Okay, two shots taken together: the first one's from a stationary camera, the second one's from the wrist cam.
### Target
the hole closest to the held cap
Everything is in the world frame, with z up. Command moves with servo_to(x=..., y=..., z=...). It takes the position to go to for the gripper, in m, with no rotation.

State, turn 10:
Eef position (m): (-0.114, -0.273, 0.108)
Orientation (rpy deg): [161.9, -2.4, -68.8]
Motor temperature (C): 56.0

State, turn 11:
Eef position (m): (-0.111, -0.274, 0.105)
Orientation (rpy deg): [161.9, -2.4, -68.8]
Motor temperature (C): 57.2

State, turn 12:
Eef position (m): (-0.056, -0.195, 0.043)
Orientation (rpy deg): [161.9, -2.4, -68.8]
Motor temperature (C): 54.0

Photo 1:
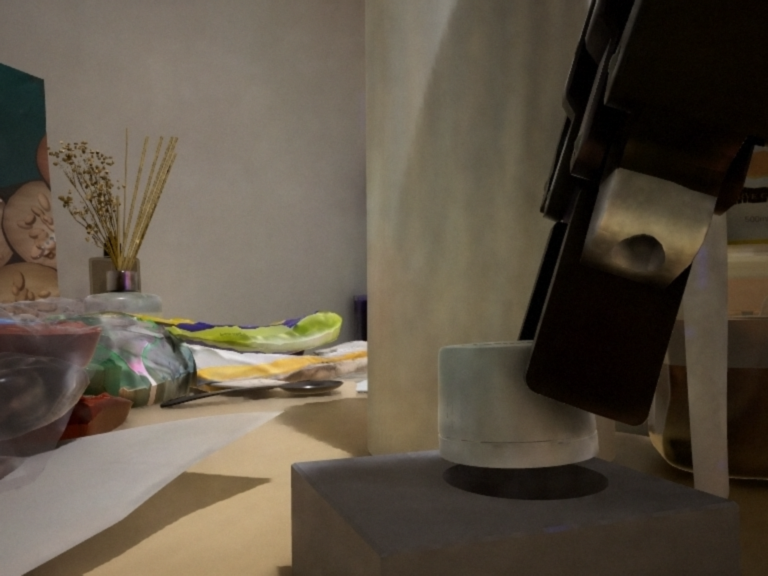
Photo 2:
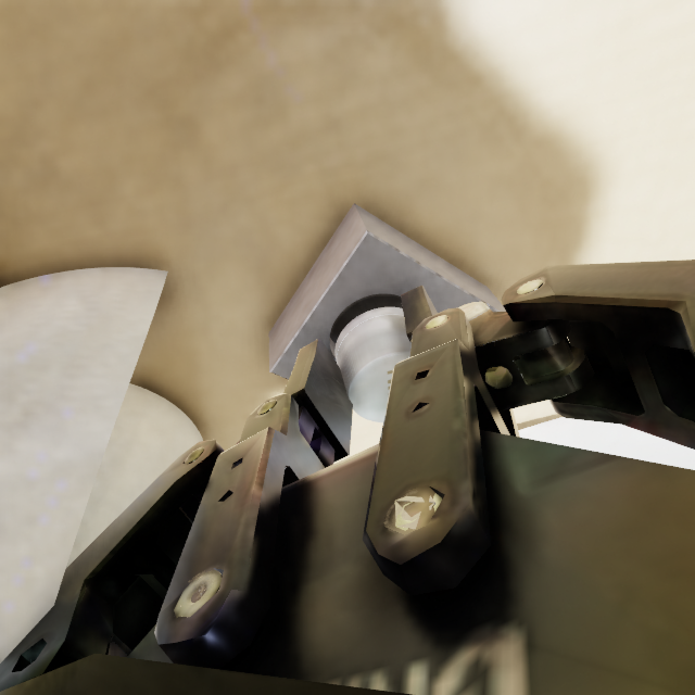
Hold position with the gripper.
servo_to(x=-0.056, y=-0.195, z=0.043)
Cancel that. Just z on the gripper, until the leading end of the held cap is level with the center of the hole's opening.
servo_to(x=-0.056, y=-0.195, z=0.038)
